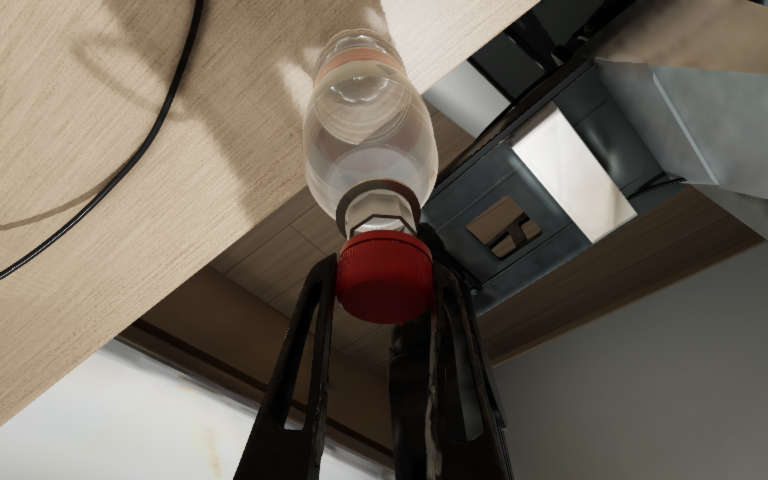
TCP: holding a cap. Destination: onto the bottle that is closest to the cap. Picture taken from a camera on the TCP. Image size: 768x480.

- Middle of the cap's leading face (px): [385, 259]
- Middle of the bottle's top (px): [382, 242]
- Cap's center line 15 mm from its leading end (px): [383, 298]
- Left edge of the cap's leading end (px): [340, 259]
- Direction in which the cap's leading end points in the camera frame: [0.06, -0.77, 0.63]
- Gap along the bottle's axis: 11.8 mm
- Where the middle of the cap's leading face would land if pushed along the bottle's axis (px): [382, 237]

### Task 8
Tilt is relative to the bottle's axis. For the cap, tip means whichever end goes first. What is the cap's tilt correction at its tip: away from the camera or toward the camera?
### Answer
The tip needs 12° away from the camera.

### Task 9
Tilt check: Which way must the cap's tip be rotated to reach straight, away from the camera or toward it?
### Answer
The tip must be rotated 12° away from the camera.

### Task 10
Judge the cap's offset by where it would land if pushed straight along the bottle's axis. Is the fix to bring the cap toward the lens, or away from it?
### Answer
Away from the lens, 1.8 mm.

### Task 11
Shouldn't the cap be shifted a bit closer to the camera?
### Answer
No

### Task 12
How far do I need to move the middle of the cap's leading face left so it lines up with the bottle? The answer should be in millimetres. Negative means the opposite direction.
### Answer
0.5
